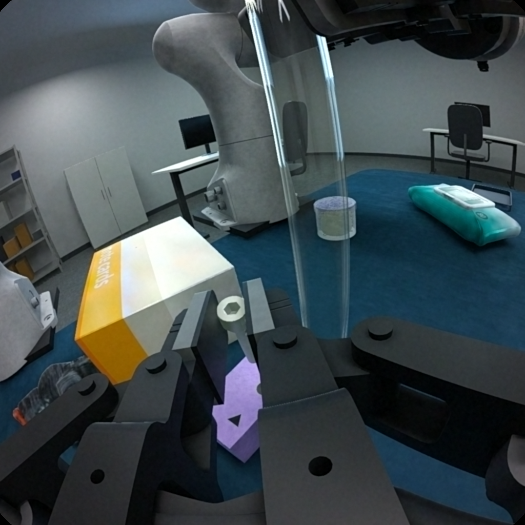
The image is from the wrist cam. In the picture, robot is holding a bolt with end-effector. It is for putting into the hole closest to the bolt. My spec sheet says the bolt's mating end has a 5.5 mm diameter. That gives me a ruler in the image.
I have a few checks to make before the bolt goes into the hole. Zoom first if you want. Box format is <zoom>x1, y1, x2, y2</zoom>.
<zoom>190, 290, 310, 410</zoom>
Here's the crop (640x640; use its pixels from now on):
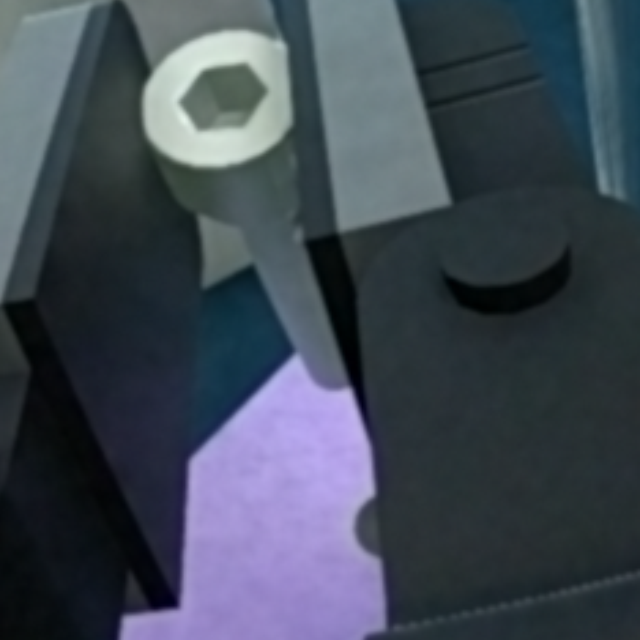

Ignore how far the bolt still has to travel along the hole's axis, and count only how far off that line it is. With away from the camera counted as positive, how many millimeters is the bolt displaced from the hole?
-2.1 mm

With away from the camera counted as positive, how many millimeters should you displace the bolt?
2.1 mm

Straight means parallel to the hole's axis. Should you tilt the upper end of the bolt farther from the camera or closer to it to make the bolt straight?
farther

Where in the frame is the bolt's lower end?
[337, 366]

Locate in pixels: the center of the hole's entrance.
[396, 523]

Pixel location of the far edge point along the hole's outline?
[384, 490]

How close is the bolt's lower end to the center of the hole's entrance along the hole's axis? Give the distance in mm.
32.3 mm

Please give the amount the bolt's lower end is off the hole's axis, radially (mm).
2.1 mm
